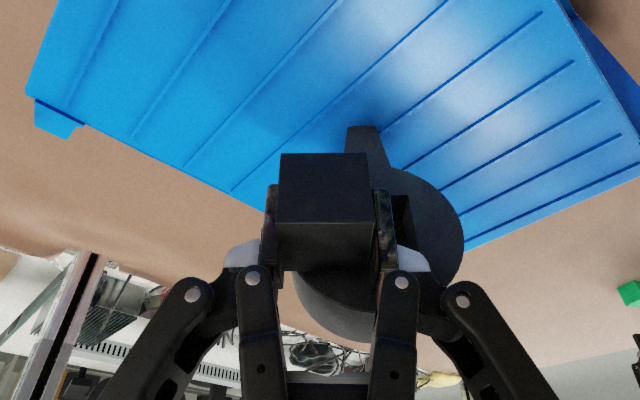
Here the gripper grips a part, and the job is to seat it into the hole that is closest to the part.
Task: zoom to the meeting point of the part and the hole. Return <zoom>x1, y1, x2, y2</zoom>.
<zoom>130, 80, 450, 400</zoom>
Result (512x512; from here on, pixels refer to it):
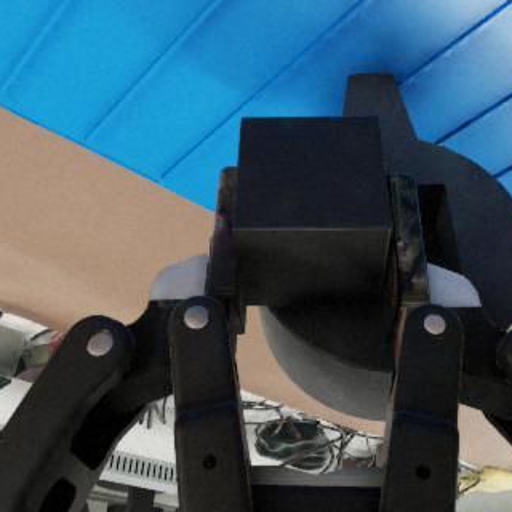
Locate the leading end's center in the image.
(311, 250)
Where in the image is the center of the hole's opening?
(389, 236)
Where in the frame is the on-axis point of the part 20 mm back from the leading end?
(310, 206)
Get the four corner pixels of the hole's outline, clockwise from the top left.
(321, 187), (444, 183), (466, 292), (325, 296)
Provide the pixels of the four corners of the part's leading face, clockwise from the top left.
(251, 201), (369, 200), (378, 305), (244, 307)
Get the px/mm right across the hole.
3.5
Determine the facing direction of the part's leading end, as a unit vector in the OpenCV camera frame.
[0.01, 0.63, 0.78]
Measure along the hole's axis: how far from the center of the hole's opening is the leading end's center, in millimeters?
2.0 mm
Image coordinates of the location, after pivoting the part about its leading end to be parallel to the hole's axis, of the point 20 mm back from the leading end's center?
(308, 207)
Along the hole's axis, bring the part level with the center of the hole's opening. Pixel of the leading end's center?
(311, 254)
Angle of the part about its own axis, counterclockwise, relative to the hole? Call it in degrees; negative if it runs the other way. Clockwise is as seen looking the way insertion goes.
0
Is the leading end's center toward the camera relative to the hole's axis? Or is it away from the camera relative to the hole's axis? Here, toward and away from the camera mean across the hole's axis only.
Toward
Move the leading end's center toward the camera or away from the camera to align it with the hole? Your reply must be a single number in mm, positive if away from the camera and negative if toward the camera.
+7.2
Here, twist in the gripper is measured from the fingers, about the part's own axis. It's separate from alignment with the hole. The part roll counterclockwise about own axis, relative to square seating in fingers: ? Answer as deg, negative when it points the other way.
+1
